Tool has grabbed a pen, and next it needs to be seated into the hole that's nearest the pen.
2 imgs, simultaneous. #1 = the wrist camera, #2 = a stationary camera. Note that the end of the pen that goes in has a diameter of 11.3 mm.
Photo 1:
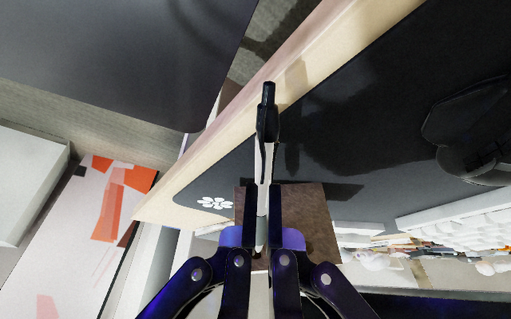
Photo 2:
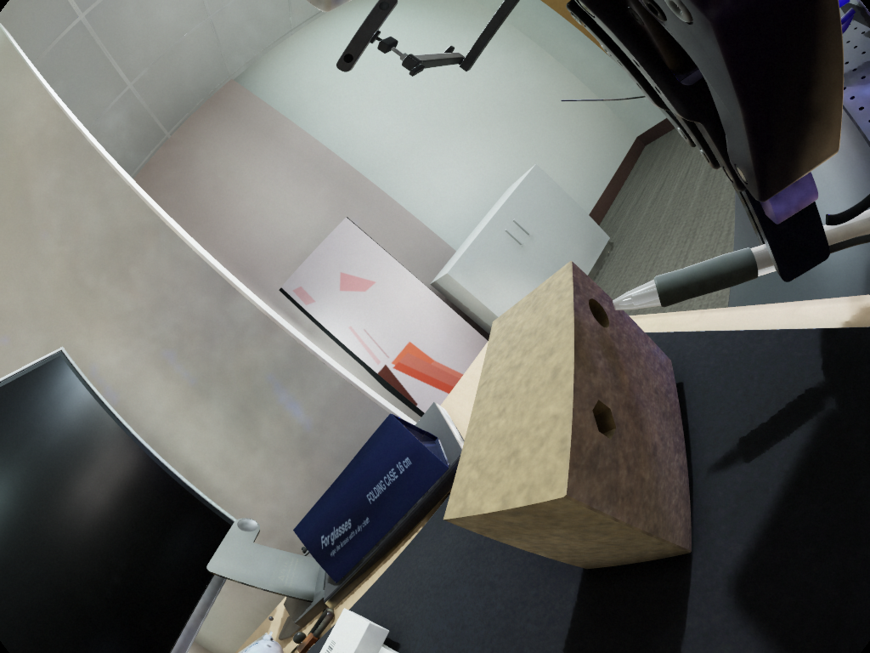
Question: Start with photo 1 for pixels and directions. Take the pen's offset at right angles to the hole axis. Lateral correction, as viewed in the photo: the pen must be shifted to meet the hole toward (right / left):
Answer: Left
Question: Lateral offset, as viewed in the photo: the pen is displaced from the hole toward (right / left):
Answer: Right
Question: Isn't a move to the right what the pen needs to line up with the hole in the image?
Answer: No
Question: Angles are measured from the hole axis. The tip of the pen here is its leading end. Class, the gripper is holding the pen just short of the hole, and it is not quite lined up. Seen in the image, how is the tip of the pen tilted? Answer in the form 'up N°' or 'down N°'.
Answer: down 20°
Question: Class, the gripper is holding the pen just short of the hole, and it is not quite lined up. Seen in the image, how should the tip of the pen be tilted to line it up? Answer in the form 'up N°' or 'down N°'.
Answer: up 20°
